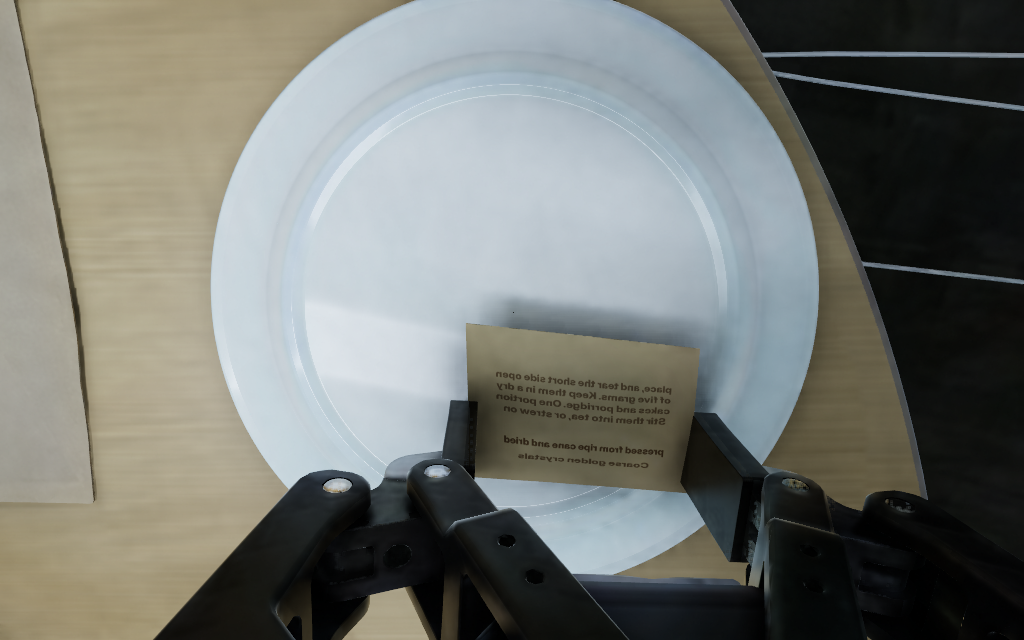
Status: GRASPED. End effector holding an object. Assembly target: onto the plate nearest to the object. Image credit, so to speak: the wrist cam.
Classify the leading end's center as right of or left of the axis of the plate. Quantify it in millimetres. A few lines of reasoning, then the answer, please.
Leading end at (576, 410), plate at (507, 310)
Gap along the axis ≈ 17.0 mm
Pushed straight on, it lands at (572, 394)
Its miss has a component of 65.8 px right
Scale that way ≈ 3.37 px/mm
Offset = 65.8 / 3.37 = 19.5 mm
Final answer: Right, 19.5 mm
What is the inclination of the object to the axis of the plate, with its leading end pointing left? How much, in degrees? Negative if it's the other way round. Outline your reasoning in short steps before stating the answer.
Leading end at (576, 410)
10 mm back along its center line: (580, 430)
If it were straight, that would be at (579, 421)
The difference has a component of 1.6 px right
At about 3.93 px/mm, that's 1.6 / 3.93 = 0.4 mm
Its tail end leans asin(0.4 / 10) = 2° that way, so its leading end points left
Final answer: 2
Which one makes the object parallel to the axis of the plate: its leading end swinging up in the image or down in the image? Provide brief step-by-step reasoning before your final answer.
Leading end at (576, 410)
10 mm back along its center line: (580, 430)
If it were straight, that would be at (579, 421)
The difference has a component of 9.2 px down in the image
At about 3.79 px/mm, that's 9.2 / 3.79 = 2.4 mm
Its tail end leans asin(2.4 / 10) = 14° that way, so its leading end points up in the image
Final answer: Down
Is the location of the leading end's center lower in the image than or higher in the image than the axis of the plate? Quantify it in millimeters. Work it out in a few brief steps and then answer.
Leading end at (576, 410), plate at (507, 310)
Gap along the axis ≈ 17.0 mm
Pushed straight on, it lands at (572, 394)
Its miss has a component of 83.7 px down in the image
Scale that way ≈ 3.31 px/mm
Offset = 83.7 / 3.31 = 25.3 mm
Final answer: Lower, 25.3 mm
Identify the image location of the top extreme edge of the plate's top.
(507, 63)
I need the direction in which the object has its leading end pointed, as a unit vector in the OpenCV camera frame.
[-0.01, -0.37, 0.93]
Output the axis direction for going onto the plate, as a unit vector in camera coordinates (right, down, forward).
[0.04, -0.13, 0.99]
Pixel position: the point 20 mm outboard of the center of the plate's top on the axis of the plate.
(504, 319)
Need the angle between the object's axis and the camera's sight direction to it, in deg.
31 degrees
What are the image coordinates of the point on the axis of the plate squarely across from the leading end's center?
(504, 317)
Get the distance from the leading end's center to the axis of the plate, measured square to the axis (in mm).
31.9 mm
